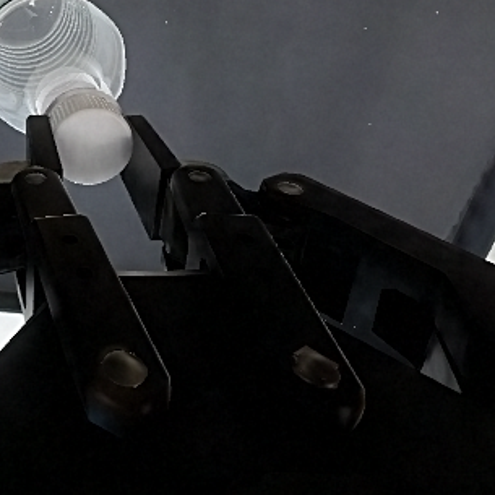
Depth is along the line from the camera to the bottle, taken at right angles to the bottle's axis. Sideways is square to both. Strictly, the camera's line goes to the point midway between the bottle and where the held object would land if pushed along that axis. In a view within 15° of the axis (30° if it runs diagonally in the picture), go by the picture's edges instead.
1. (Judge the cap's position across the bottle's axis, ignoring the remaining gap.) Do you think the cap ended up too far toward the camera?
No
